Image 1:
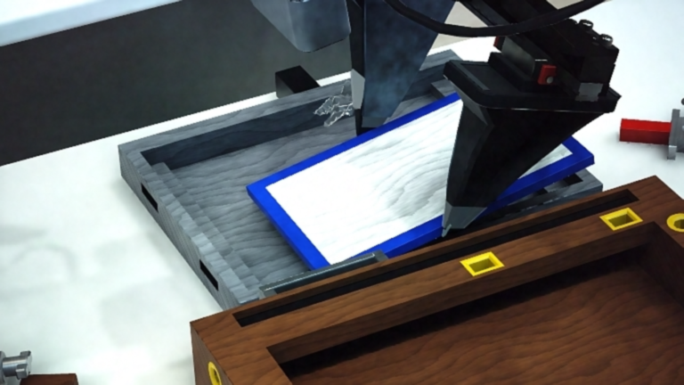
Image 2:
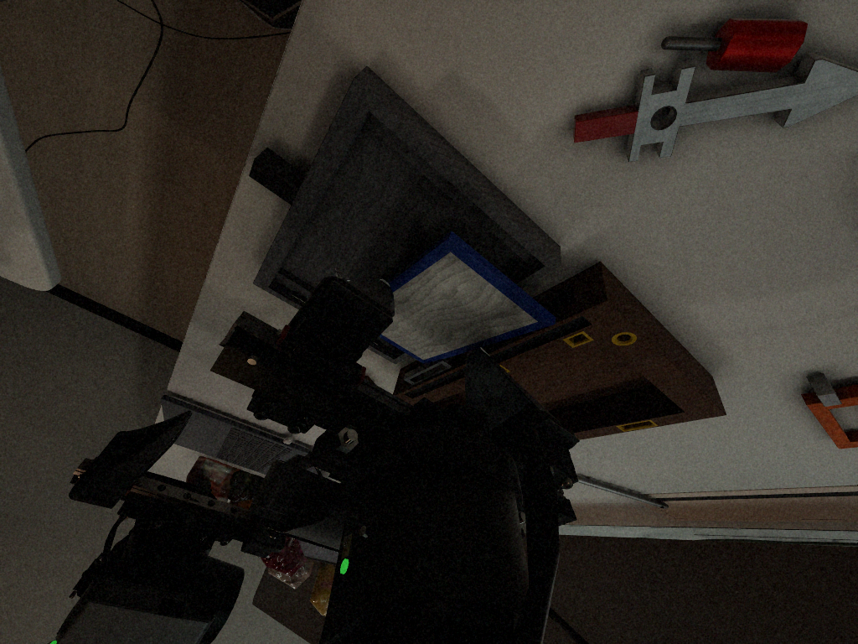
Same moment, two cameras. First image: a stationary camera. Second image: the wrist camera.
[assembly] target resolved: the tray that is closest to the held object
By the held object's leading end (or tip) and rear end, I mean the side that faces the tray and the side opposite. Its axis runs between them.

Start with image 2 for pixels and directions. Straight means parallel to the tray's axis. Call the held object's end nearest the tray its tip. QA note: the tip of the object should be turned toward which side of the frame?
Left
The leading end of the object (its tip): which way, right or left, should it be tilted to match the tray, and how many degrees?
Left, 4°
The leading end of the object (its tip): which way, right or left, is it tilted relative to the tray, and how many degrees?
Right, 4°
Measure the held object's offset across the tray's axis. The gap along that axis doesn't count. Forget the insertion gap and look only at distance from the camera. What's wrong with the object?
Too far from the camera.
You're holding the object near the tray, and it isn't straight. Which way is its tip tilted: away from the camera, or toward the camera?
toward
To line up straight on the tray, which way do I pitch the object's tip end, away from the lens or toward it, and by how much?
Away from the lens, 8°
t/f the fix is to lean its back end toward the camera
true
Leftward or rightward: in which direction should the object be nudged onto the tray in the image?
Leftward
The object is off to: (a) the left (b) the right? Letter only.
b
